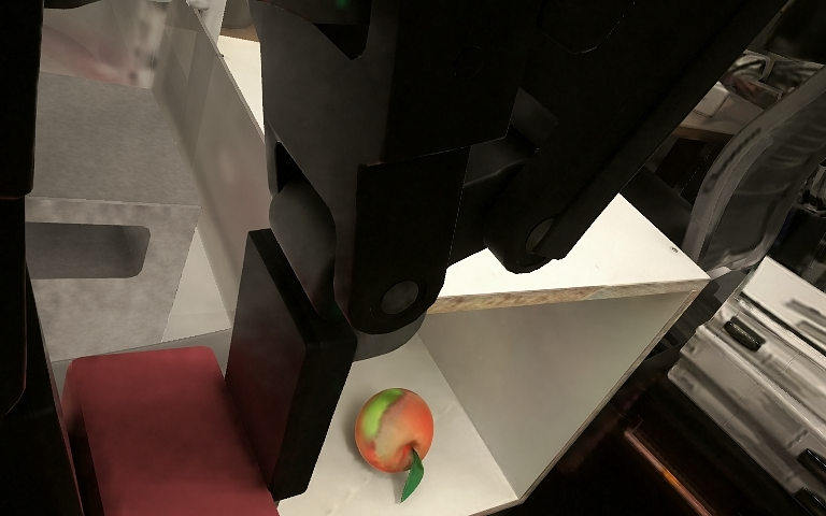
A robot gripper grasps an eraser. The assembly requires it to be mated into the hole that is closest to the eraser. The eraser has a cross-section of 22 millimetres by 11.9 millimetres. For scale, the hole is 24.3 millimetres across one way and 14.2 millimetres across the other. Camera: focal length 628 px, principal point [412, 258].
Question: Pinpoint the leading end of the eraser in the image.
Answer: [138, 371]

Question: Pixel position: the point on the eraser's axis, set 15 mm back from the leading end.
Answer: [161, 448]

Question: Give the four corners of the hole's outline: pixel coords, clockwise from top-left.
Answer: [12, 221], [153, 226], [139, 277], [6, 279]

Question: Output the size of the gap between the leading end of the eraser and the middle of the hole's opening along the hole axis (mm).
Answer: 37 mm

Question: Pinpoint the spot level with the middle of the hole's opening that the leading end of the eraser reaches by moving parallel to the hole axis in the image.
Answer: [99, 228]

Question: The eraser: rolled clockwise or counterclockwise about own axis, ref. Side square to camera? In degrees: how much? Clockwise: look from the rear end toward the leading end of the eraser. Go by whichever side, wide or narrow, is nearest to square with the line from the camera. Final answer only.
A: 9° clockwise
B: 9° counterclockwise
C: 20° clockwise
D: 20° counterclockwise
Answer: C

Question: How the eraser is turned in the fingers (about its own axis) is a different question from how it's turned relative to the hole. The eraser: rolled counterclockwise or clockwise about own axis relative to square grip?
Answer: clockwise

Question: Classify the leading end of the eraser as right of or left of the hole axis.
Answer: right

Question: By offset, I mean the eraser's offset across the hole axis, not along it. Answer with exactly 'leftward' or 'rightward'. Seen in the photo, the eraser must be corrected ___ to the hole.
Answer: leftward

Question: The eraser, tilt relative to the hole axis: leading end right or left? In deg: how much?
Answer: left, 1°

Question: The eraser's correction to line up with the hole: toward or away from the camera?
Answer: Away

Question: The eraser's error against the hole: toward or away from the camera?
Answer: Toward
